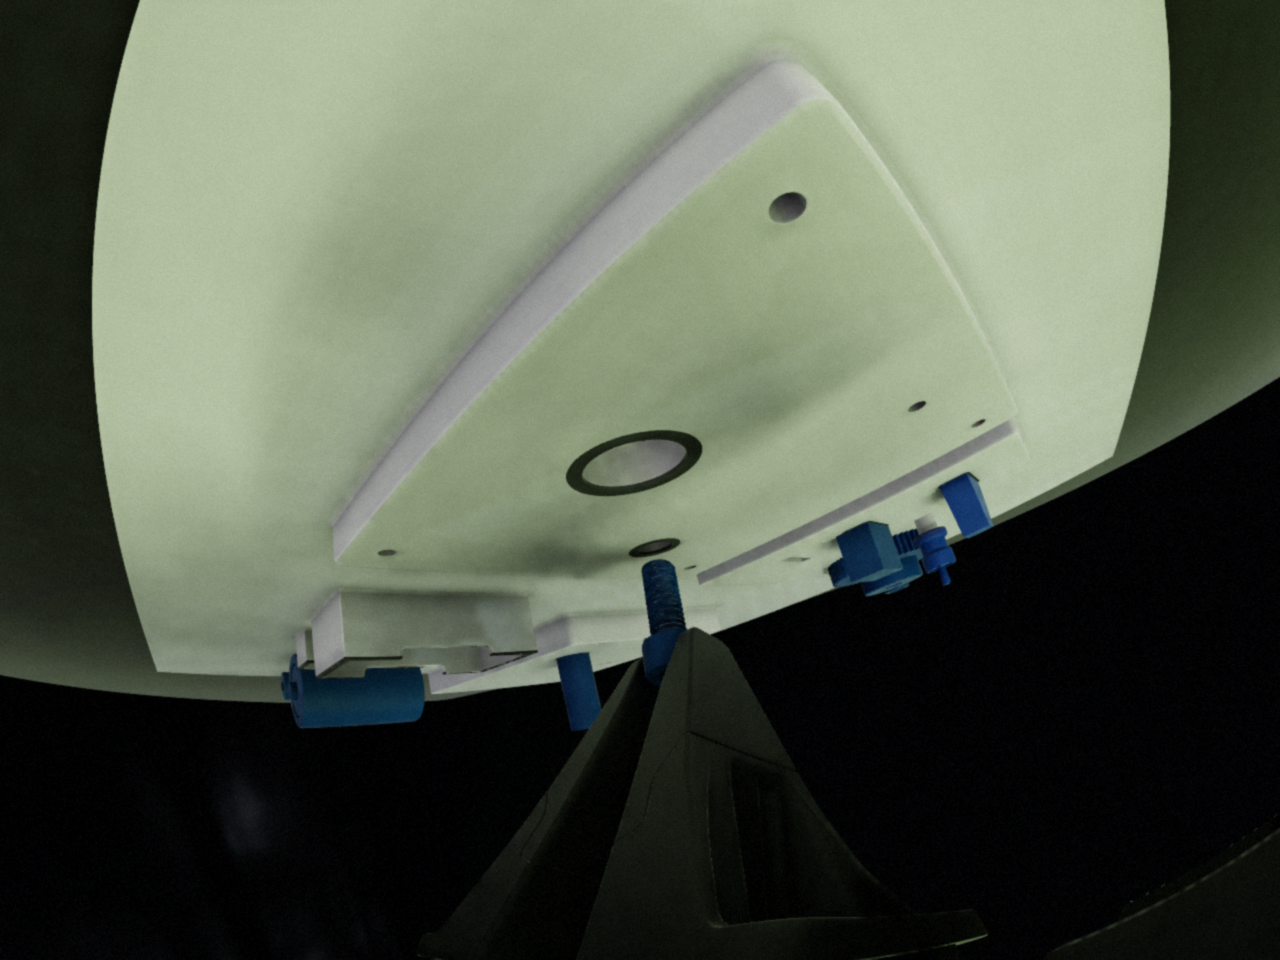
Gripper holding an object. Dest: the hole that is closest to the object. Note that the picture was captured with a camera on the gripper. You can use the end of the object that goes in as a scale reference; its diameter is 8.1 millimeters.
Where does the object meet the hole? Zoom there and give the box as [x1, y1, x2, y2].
[540, 470, 740, 670]
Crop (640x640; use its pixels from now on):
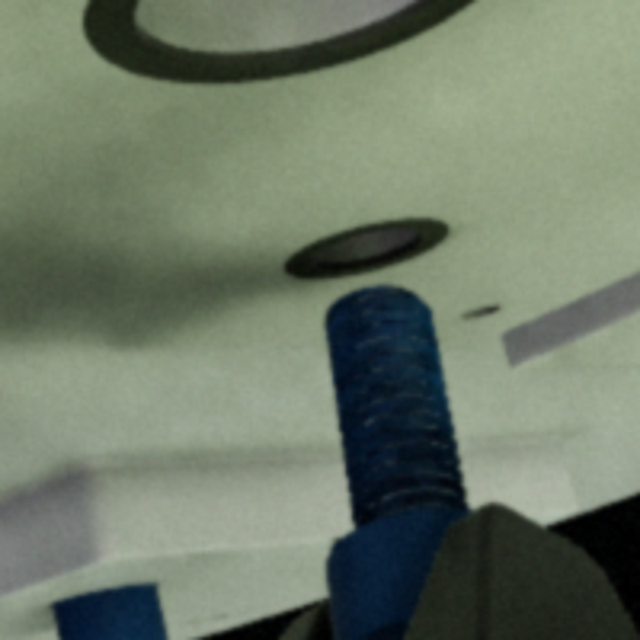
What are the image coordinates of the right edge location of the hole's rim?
x=424, y=235
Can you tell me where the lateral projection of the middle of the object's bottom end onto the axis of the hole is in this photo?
x=383, y=314
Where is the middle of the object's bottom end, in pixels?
x=378, y=317
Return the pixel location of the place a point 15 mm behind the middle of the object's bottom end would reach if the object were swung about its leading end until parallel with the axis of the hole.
x=426, y=509
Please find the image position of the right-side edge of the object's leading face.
x=431, y=306
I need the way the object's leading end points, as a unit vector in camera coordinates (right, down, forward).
[-0.11, -0.70, 0.71]
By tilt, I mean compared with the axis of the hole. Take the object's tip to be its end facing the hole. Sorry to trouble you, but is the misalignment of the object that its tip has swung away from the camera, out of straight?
Yes
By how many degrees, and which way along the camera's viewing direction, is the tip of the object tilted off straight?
22° away from the camera
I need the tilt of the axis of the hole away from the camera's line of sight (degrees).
74°
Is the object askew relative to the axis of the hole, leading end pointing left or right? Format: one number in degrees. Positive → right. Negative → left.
4
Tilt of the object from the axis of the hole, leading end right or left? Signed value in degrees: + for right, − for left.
4
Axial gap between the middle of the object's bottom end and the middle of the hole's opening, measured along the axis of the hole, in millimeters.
5.2 mm
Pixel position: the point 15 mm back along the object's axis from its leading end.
x=406, y=486
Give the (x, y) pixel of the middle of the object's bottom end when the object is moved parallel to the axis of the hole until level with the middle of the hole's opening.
x=362, y=252
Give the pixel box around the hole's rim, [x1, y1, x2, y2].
[309, 228, 423, 270]
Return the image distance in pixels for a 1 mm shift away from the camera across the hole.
3.6
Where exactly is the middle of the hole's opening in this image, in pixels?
x=367, y=250
